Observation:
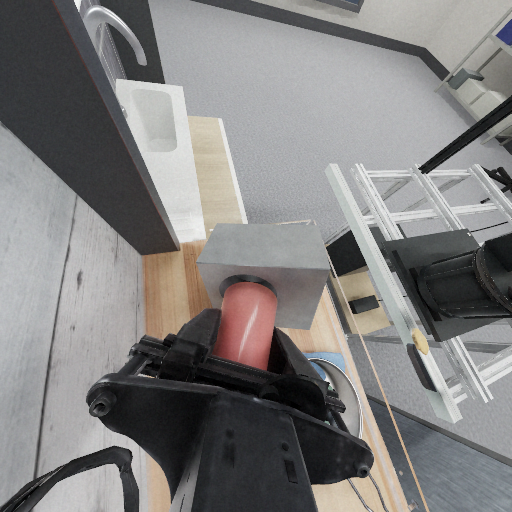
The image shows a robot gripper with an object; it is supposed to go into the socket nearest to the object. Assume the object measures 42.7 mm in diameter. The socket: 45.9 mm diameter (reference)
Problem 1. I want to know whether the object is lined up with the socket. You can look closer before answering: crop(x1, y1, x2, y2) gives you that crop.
crop(180, 250, 320, 390)
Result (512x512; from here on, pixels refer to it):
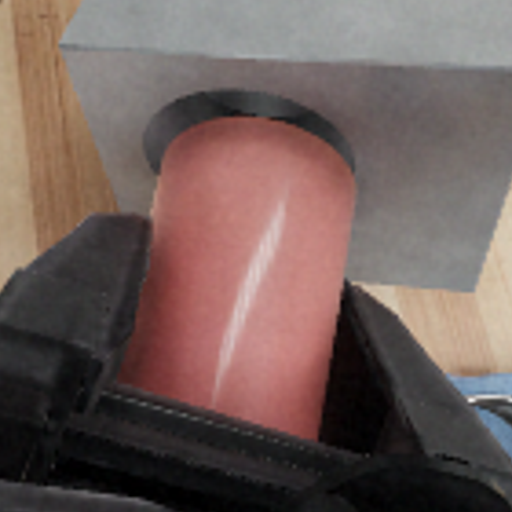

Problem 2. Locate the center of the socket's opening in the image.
x=248, y=161

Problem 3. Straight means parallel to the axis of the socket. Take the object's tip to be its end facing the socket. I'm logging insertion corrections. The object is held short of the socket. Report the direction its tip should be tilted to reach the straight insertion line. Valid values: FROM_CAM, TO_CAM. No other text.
TO_CAM

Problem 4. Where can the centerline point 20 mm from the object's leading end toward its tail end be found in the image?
x=242, y=267

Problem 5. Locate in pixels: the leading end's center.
x=258, y=184

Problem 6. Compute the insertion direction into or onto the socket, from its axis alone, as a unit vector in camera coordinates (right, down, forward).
[0.11, -0.66, 0.74]

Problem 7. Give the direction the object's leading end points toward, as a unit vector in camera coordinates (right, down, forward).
[0.13, -0.61, 0.78]

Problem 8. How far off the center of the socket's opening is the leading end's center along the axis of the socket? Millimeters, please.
2.1 mm

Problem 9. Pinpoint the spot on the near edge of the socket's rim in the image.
x=259, y=91

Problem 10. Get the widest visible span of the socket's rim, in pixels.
214 px

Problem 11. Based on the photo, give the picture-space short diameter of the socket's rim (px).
127 px

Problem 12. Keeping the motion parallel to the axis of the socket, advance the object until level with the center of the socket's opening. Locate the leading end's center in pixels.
x=259, y=176

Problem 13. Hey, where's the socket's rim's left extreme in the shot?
x=143, y=143

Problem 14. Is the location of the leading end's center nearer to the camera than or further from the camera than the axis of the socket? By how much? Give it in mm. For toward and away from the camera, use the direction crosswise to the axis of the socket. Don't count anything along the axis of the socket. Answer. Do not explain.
Further, 4.6 mm

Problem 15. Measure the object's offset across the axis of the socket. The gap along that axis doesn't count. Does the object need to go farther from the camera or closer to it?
Closer to the camera, by 4.6 mm.
